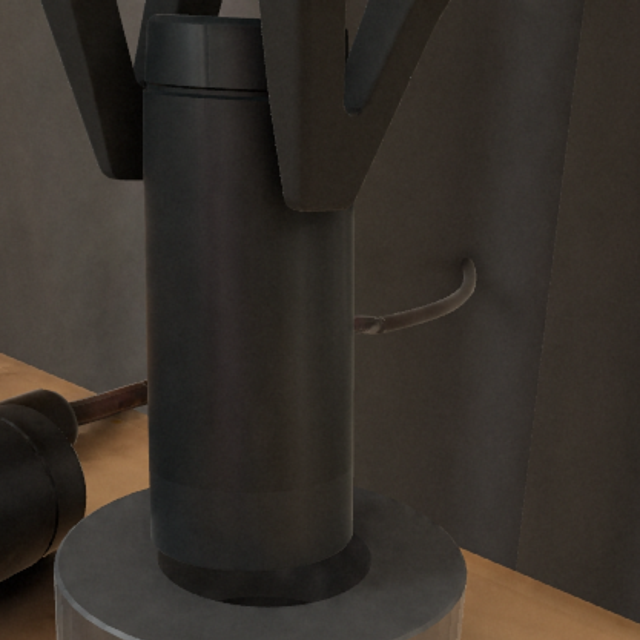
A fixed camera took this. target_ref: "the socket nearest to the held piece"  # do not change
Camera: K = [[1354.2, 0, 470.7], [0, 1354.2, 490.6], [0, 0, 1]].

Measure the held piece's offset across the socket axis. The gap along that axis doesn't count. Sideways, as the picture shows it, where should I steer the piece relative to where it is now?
Further right

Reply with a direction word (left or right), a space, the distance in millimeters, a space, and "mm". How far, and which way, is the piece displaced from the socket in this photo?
left 2.4 mm

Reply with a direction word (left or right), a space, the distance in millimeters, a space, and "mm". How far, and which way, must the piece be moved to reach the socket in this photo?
right 2.4 mm

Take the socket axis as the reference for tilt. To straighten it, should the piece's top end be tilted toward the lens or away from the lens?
Toward the lens, 5.6 degrees.

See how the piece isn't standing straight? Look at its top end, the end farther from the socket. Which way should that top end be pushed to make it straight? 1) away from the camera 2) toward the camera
2

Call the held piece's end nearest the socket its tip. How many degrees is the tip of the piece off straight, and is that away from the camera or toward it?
5.6°, toward the camera

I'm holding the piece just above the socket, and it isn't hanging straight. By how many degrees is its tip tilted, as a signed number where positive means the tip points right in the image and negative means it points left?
2.0°

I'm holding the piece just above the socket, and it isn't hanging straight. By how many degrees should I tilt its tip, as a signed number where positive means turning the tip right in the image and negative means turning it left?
-2.0°

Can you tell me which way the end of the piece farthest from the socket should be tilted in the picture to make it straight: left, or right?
Right
